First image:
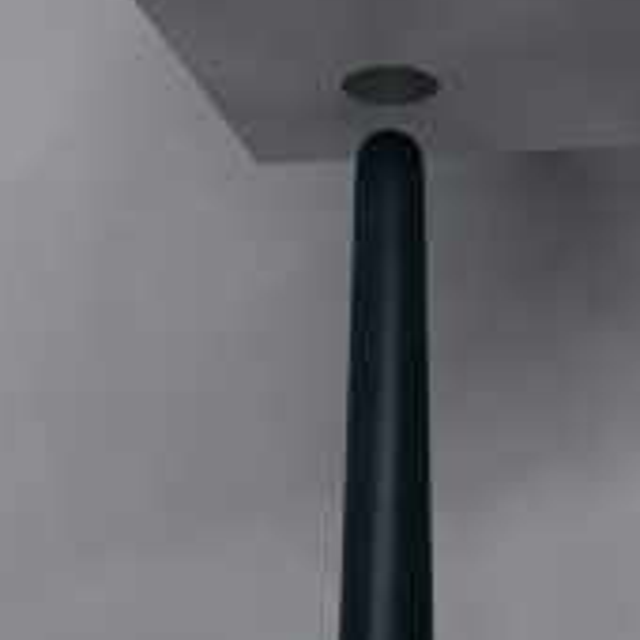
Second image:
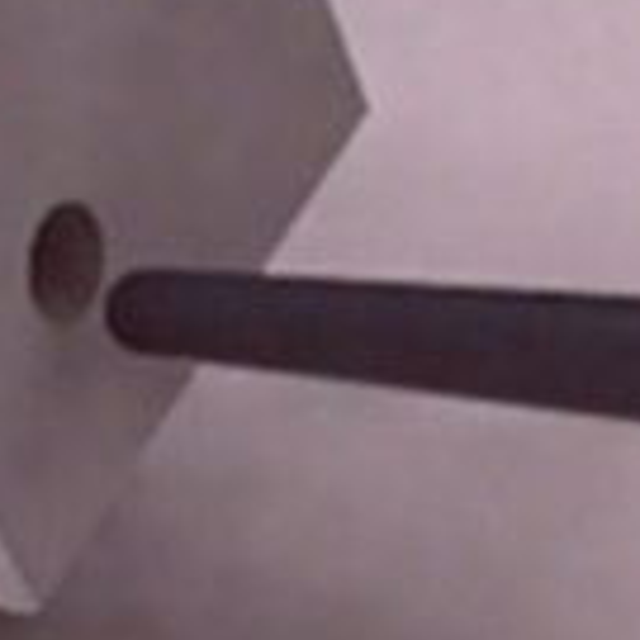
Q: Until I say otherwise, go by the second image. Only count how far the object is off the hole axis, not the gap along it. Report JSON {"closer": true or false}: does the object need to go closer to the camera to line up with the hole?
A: {"closer": true}
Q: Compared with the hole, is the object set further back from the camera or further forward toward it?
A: Further back
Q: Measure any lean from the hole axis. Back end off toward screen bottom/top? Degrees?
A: Toward screen top, 2°
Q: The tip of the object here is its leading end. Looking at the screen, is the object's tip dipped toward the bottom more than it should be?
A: Yes
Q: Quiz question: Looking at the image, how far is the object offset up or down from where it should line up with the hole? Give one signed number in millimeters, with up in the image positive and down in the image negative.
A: -1.9 mm
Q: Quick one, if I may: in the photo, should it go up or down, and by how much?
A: Up, 1.9 mm
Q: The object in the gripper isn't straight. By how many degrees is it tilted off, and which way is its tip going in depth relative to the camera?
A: 2°, tip away from the camera
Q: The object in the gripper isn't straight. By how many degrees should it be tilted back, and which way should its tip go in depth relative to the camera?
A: 2°, tip toward the camera
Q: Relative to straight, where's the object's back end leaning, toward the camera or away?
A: It's leaning toward the camera.
